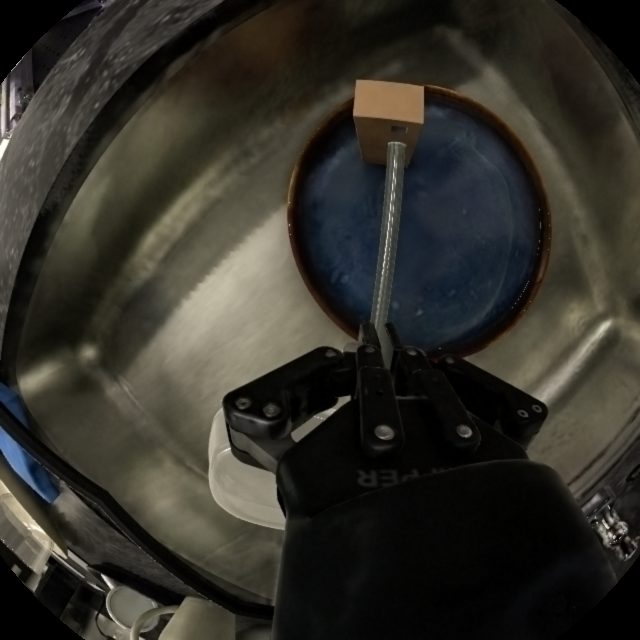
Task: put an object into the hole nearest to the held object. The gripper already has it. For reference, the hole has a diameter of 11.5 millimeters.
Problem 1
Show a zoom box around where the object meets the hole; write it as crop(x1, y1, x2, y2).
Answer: crop(350, 90, 450, 190)
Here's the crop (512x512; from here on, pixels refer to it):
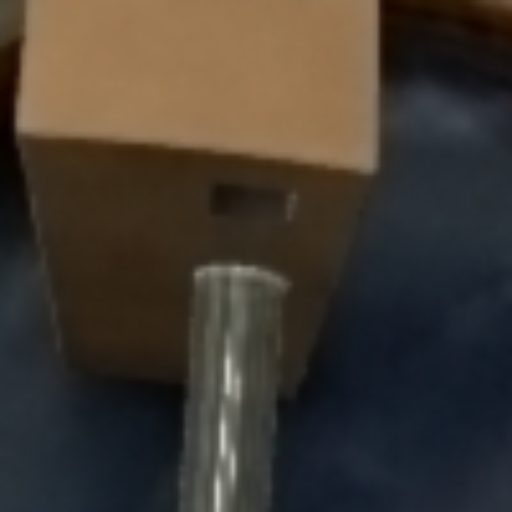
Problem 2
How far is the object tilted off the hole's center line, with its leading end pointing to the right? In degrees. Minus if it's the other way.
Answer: -1
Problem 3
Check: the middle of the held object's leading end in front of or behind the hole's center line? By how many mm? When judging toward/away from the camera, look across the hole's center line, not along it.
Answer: 6.6 mm in front
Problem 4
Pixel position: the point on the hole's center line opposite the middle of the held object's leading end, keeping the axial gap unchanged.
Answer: (237, 299)
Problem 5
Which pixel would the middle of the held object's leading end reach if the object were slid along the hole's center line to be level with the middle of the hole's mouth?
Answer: (240, 257)
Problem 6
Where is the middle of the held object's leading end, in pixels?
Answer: (238, 278)
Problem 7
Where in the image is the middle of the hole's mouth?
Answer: (239, 278)
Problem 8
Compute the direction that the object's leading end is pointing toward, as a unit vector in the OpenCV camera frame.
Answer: [0.07, -0.94, -0.34]
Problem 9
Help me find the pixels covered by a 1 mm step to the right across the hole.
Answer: 8.7
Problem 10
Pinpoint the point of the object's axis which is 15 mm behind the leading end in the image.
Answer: (231, 403)
